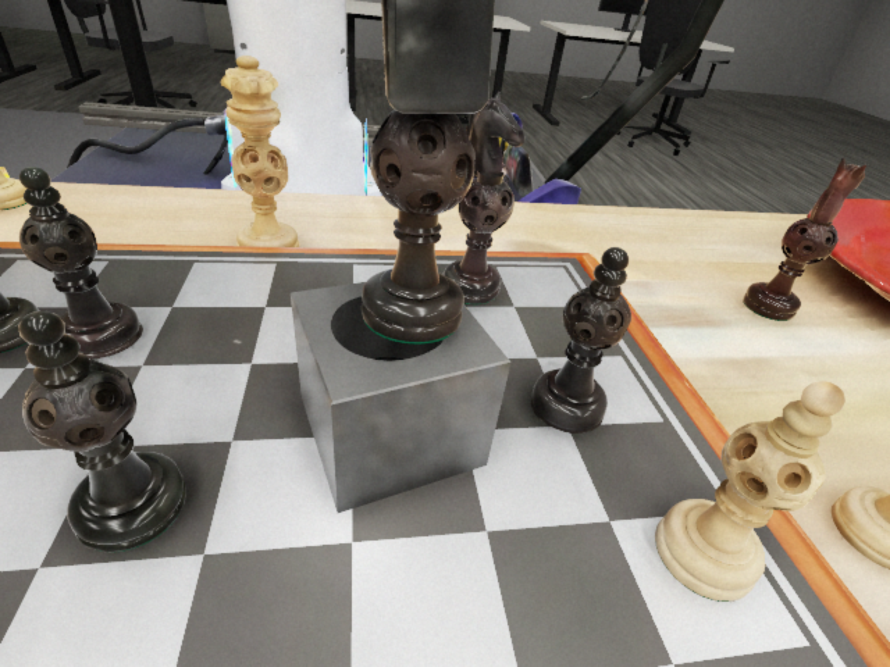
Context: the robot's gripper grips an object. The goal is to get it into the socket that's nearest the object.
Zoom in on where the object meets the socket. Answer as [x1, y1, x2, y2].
[170, 0, 580, 410]
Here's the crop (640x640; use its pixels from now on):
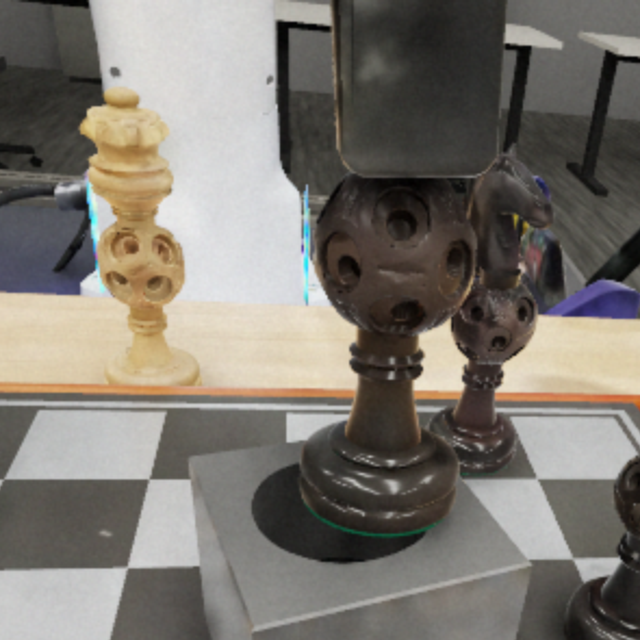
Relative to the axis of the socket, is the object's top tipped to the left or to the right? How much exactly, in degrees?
1.1° right
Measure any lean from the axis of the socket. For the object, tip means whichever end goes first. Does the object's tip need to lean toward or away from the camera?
It needs to lean away from the camera.
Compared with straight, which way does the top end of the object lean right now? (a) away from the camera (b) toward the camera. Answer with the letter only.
a
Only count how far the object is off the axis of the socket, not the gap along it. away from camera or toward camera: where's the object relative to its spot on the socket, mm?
away from camera, 1.4 mm
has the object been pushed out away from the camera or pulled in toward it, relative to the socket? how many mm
pushed out away from the camera, 1.4 mm
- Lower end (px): (377, 498)
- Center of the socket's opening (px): (343, 504)
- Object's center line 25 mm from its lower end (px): (387, 375)
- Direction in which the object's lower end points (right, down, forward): [-0.11, 0.85, 0.52]
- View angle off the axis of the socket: 53.6°
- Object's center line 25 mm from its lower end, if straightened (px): (385, 380)
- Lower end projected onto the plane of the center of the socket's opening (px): (376, 502)
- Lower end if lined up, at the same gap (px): (343, 501)
